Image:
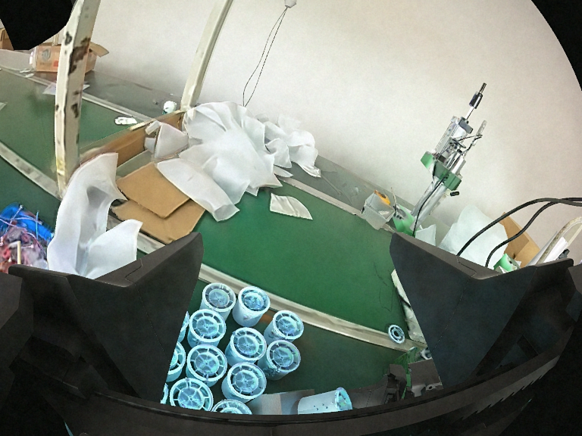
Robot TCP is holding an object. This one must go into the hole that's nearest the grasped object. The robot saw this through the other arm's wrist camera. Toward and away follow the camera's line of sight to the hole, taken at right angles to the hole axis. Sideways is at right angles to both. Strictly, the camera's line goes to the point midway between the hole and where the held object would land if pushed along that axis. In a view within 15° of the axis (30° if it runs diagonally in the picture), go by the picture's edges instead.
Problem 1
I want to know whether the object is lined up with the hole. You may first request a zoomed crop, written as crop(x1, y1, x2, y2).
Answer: crop(280, 336, 380, 436)
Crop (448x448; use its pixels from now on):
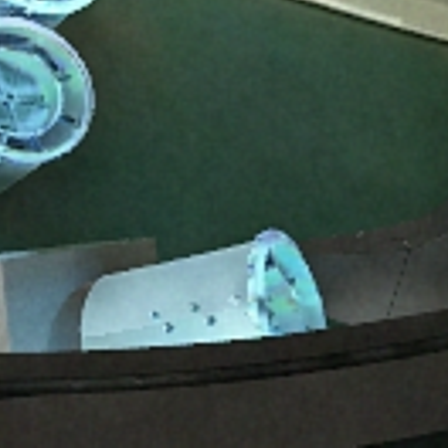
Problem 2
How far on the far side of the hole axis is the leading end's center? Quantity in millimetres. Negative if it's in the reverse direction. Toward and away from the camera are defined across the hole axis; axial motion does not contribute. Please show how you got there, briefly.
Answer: Leading end at (123, 351), hole at (99, 365)
Gap along the axis ≈ 4.9 mm
Pushed straight in, it lands at (109, 352)
Its miss has a component of 10.6 px to the far side
Scale that way ≈ 1.88 px/mm
Offset = 10.6 / 1.88 = 5.6 mm
=> +5.6
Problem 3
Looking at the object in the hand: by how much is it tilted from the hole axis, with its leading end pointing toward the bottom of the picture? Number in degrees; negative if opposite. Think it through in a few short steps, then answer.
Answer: Leading end at (123, 351)
50 mm back along its center line: (280, 320)
If it were straight, that would be at (277, 341)
The difference has a component of 21.4 px toward the top of the picture
At about 3.29 px/mm, that's 21.4 / 3.29 = 6.5 mm
Its tail end leans asin(6.5 / 50) = 7° that way, so its leading end points toward the bottom of the picture
=> +7
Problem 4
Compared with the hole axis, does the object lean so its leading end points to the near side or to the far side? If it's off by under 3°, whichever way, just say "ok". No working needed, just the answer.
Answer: near side
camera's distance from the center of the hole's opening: 37.2 cm
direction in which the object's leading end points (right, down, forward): [-0.85, 0.45, 0.27]
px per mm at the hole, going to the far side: 1.9
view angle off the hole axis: 56°
